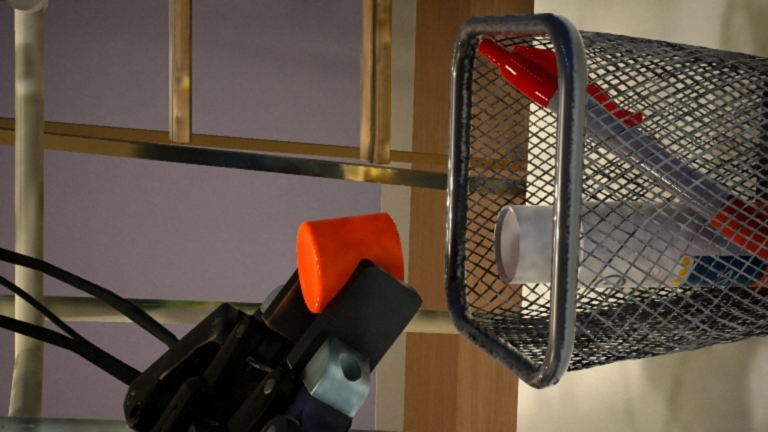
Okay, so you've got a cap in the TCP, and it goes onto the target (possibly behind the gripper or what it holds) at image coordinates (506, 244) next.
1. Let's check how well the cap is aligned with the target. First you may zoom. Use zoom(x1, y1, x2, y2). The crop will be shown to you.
zoom(220, 80, 540, 400)
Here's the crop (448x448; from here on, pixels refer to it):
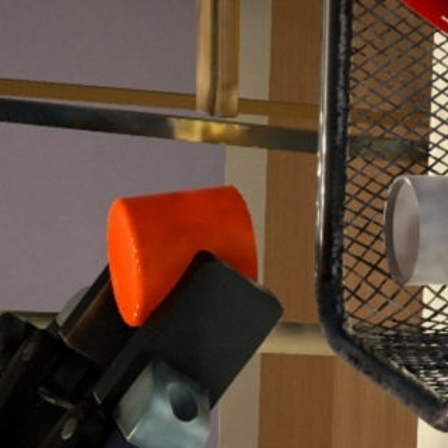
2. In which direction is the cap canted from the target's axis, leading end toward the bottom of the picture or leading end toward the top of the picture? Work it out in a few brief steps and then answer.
Leading end at (238, 249)
20 mm back along its center line: (146, 259)
If it were straight, that would be at (144, 250)
The difference has a component of 9.9 px toward the bottom of the picture
At about 4.82 px/mm, that's 9.9 / 4.82 = 2.1 mm
Its tail end leans asin(2.1 / 20) = 6° that way, so its leading end points toward the top of the picture
=> up
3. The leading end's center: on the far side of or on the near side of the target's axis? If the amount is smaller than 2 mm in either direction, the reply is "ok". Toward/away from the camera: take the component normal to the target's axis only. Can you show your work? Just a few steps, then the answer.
Leading end at (238, 249), target at (400, 230)
Gap along the axis ≈ 36.0 mm
Pushed straight on, it lands at (399, 247)
Its miss has a component of 1.1 px to the far side
Scale that way ≈ 1.55 px/mm
Offset = 1.1 / 1.55 = 0.7 mm
=> ok
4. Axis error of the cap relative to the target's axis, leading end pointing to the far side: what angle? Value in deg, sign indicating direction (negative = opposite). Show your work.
If it were straight, the cap would be seen about 76° from end-on
It's seen about 73° from end-on
Its tail end leans 76 - 73 = 3° to the near side, so its leading end points to the far side
=> 3
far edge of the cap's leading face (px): (220, 249)
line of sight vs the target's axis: 71°
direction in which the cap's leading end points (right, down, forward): [0.95, -0.10, 0.28]
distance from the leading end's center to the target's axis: 3.8 mm
